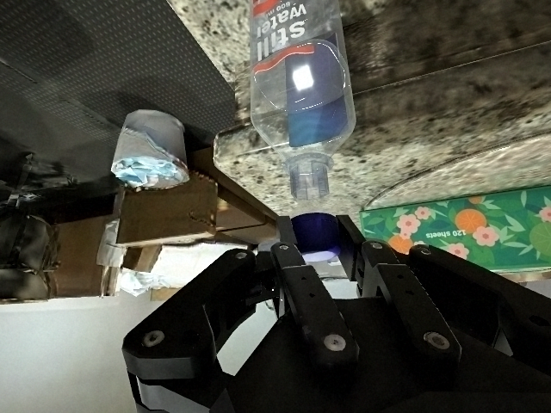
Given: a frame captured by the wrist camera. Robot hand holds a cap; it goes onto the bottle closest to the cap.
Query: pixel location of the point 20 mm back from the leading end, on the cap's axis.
(315, 255)
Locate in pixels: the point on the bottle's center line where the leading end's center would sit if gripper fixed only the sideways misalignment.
(312, 223)
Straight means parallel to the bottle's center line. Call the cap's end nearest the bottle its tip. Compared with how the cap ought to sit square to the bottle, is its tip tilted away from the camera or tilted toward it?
Away from the camera
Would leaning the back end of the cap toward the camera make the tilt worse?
Yes
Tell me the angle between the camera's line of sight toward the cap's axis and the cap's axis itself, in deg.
69°
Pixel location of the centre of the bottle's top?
(310, 193)
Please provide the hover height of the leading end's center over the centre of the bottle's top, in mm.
19 mm
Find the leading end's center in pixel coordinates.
(312, 222)
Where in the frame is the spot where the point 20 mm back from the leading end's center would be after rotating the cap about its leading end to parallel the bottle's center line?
(315, 256)
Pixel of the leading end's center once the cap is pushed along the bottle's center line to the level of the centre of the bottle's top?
(310, 192)
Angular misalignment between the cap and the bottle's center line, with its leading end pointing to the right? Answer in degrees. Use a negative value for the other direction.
0
